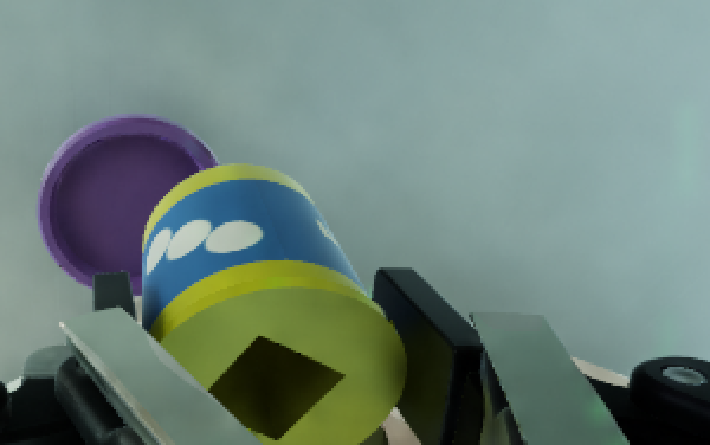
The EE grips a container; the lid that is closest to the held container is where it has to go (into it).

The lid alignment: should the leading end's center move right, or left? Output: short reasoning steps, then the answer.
Leading end at (228, 236), lid at (132, 213)
Gap along the axis ≈ 37.6 mm
Pushed straight in, it lands at (214, 181)
Its miss has a component of 85.6 px right
Scale that way ≈ 3.82 px/mm
Offset = 85.6 / 3.82 = 22.4 mm
So: left
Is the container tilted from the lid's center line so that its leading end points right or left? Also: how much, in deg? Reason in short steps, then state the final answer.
Leading end at (228, 236)
30 mm back along its center line: (251, 323)
If it were straight, that would be at (244, 295)
The difference has a component of 5.7 px right
At about 5.32 px/mm, that's 5.7 / 5.32 = 1.1 mm
Its rear end leans asin(1.1 / 30) = 2° that way, so its leading end points left
So: left, 2 degrees
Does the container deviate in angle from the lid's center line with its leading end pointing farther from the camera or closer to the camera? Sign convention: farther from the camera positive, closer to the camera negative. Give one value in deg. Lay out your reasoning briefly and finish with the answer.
If it were straight, the container would be seen about 23° from end-on
It's seen about 36° from end-on
Its rear end leans 36 - 23 = 13° farther from the camera, so its leading end points closer to the camera
So: -13
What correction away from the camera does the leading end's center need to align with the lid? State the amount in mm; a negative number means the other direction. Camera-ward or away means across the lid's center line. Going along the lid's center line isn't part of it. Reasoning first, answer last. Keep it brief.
Leading end at (228, 236), lid at (132, 213)
Gap along the axis ≈ 37.6 mm
Pushed straight in, it lands at (214, 181)
Its miss has a component of 20.5 px closer to the camera
Scale that way ≈ 3.59 px/mm
Offset = 20.5 / 3.59 = 5.7 mm
So: +5.7
